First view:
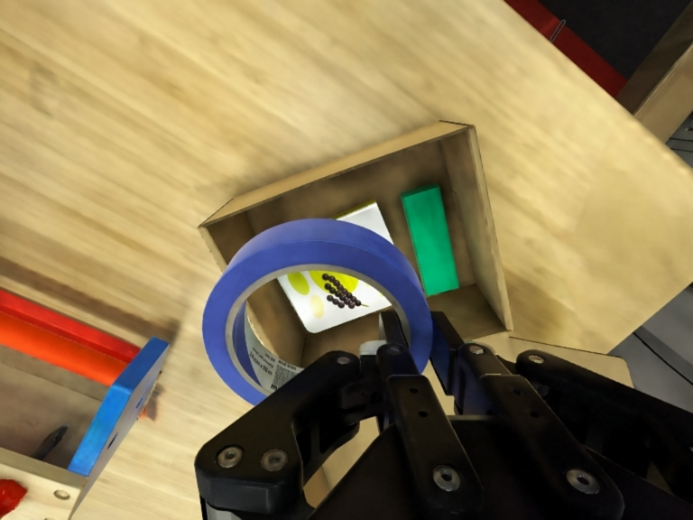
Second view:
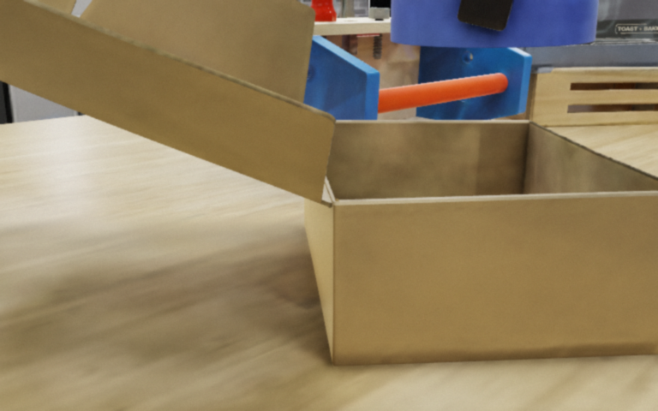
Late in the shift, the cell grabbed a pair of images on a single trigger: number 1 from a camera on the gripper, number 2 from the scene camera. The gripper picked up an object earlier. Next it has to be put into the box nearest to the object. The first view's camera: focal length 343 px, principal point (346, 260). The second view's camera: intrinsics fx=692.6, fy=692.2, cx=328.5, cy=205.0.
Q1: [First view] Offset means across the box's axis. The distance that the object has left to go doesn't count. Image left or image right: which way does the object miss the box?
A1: Image left
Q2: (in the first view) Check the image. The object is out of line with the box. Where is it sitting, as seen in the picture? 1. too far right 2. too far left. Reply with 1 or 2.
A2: 2
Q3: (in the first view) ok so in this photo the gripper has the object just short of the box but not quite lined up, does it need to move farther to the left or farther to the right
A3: farther to the right
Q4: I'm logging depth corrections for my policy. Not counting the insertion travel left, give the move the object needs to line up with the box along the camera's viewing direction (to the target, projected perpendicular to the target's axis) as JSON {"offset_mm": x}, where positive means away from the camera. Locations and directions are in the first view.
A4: {"offset_mm": 13.6}
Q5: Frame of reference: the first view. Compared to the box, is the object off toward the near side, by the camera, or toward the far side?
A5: Toward the near side, 13.6 mm.
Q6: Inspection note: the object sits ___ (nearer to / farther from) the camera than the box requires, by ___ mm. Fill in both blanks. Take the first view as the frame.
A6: Nearer to, 13.6 mm
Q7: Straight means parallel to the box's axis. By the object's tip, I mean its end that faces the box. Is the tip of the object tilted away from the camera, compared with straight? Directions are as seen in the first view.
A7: No
